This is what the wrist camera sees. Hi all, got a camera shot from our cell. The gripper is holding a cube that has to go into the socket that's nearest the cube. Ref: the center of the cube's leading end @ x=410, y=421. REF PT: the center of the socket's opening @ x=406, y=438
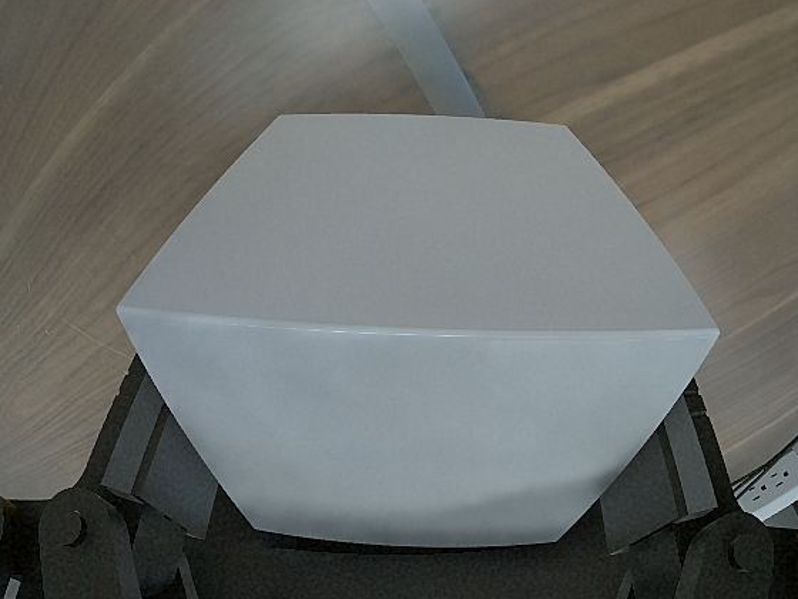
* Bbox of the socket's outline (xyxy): [259, 351, 554, 545]
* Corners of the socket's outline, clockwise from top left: x=302, y=352, x=505, y=351, x=554, y=542, x=259, y=545
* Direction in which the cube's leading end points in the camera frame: [-0.01, 0.81, 0.58]
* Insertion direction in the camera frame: [0.00, 0.86, 0.51]
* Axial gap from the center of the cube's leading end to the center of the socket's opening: 7.9 mm
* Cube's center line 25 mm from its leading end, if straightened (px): x=413, y=349
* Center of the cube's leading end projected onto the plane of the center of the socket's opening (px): x=410, y=439
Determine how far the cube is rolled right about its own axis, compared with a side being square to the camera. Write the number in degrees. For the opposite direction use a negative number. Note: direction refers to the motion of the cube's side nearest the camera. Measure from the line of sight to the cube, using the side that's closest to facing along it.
1.0
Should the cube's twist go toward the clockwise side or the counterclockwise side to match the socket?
counterclockwise
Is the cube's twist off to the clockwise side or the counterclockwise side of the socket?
clockwise
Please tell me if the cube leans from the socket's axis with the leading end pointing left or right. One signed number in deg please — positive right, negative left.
-0.6
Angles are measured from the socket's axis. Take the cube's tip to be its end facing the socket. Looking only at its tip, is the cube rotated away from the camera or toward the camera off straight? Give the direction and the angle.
Away from the camera, 5.0°
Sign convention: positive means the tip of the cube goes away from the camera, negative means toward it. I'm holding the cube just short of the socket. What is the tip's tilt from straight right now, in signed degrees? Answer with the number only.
5.0
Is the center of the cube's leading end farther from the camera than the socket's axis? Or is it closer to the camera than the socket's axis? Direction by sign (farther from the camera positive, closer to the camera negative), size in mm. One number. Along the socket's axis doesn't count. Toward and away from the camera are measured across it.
-0.5
